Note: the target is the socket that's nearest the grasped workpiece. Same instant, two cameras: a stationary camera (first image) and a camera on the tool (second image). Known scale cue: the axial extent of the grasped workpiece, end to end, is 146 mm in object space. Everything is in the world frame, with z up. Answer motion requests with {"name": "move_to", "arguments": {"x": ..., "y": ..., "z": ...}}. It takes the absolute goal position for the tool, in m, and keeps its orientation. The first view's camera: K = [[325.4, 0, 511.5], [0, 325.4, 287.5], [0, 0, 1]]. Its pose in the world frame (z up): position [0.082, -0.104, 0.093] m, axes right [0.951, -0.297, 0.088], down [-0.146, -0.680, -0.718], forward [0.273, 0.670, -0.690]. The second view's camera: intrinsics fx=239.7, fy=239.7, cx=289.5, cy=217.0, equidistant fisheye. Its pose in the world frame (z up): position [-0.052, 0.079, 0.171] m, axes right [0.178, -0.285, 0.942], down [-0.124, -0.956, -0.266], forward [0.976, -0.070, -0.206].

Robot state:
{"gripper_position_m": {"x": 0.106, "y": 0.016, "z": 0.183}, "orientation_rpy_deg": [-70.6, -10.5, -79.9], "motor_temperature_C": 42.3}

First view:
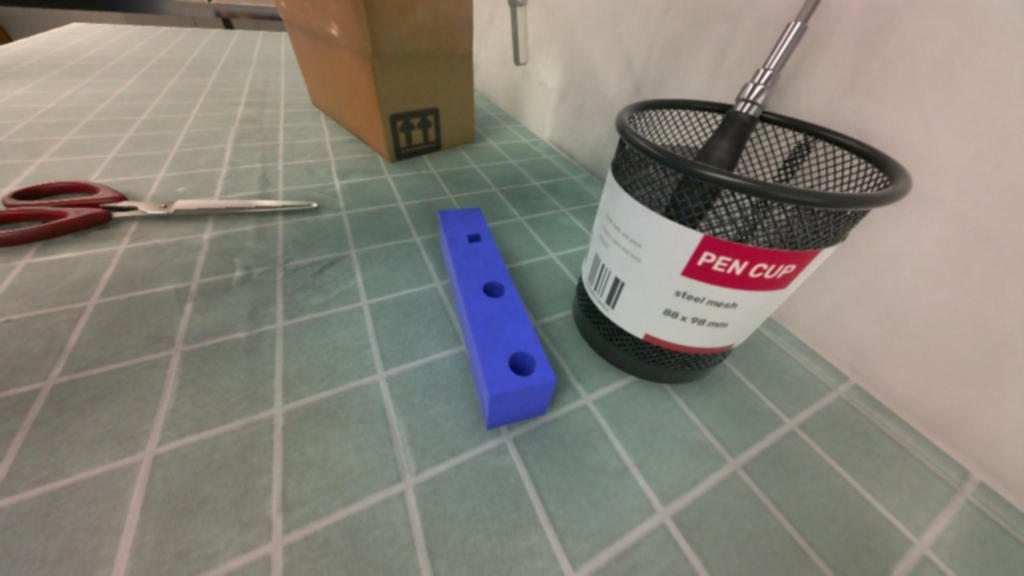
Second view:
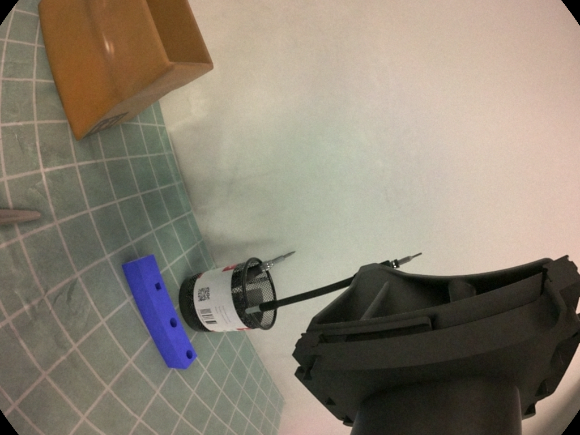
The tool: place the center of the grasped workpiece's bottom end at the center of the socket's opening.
{"name": "move_to", "arguments": {"x": 0.102, "y": 0.014, "z": 0.098}}
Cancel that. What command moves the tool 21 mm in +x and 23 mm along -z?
{"name": "move_to", "arguments": {"x": 0.127, "y": 0.016, "z": 0.160}}
